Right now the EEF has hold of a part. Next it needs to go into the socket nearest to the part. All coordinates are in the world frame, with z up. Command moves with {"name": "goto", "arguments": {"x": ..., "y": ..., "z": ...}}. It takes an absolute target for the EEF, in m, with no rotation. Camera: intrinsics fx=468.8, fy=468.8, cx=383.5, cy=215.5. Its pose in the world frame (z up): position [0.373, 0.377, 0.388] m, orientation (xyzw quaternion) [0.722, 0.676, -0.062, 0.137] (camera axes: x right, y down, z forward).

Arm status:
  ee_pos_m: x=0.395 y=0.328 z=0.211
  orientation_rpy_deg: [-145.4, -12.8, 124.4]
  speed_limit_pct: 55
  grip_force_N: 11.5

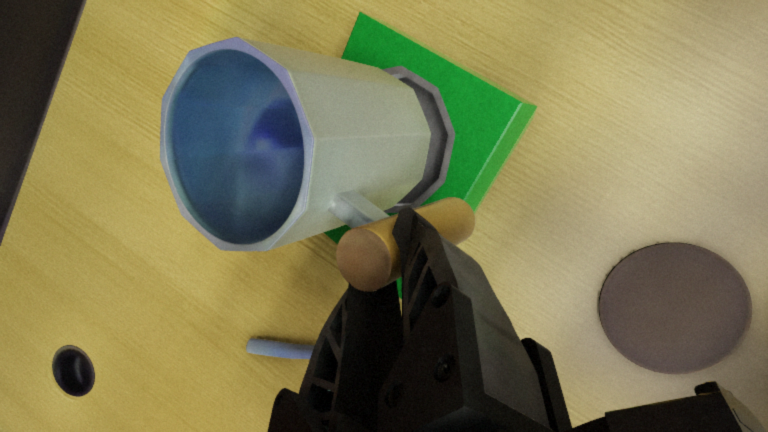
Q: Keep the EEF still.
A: {"name": "goto", "arguments": {"x": 0.395, "y": 0.328, "z": 0.211}}
